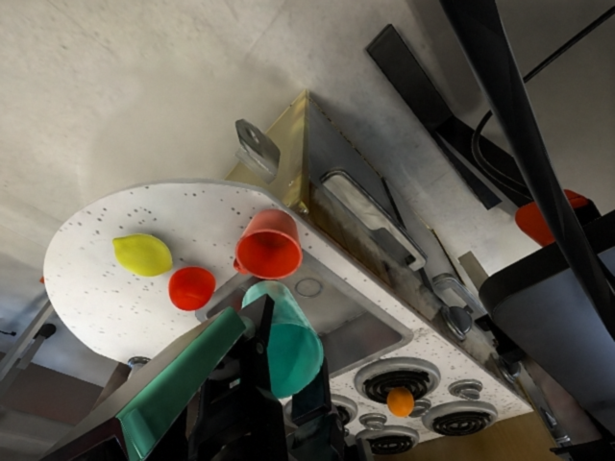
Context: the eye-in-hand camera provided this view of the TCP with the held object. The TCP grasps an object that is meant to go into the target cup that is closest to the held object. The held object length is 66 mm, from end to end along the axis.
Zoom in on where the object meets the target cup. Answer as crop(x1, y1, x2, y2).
crop(140, 180, 390, 430)
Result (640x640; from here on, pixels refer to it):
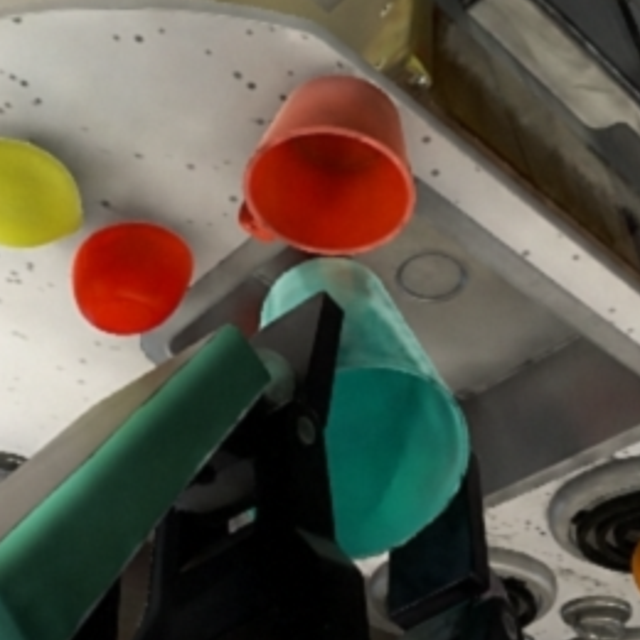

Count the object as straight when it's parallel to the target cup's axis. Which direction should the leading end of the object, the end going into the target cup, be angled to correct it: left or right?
right

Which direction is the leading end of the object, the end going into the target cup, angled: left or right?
left

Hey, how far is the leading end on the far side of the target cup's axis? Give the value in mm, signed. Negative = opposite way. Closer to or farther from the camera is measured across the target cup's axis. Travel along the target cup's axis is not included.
+3

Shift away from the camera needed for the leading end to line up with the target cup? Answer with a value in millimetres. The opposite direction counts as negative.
-3

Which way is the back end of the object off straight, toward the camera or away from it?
Toward the camera, by 24°.

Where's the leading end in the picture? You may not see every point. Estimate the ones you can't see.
[325, 313]

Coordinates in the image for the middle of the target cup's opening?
[329, 196]

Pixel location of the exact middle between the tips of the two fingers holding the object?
[375, 383]

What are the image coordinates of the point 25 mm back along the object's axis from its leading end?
[336, 360]

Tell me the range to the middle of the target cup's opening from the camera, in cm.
25.5 cm

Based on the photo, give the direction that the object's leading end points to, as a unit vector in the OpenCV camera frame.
[-0.24, -0.25, 0.94]

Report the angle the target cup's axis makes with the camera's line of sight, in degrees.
43

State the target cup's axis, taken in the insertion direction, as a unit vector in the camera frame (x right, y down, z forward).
[0.01, -0.61, 0.80]

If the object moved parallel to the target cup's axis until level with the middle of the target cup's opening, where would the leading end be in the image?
[341, 205]

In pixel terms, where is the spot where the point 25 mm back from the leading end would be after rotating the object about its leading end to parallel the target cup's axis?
[314, 389]

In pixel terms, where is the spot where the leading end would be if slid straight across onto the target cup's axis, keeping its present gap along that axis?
[310, 304]
